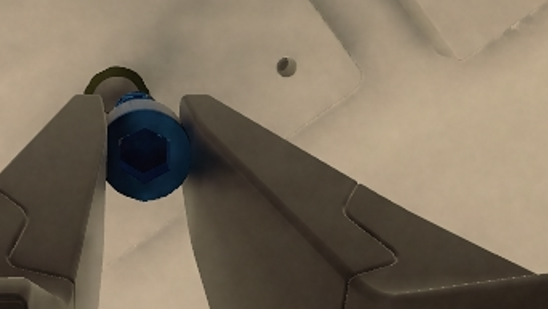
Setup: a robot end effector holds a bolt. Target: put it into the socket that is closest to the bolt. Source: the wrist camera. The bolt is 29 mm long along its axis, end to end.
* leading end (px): [136, 114]
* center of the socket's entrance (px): [116, 100]
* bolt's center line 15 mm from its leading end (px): [140, 134]
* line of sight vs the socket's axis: 11°
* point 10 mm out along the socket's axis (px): [117, 112]
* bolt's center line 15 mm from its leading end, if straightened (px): [140, 135]
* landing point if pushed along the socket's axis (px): [135, 106]

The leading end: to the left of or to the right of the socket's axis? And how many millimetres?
right, 3.5 mm

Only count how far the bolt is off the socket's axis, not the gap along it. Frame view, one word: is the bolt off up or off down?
down

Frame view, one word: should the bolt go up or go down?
up
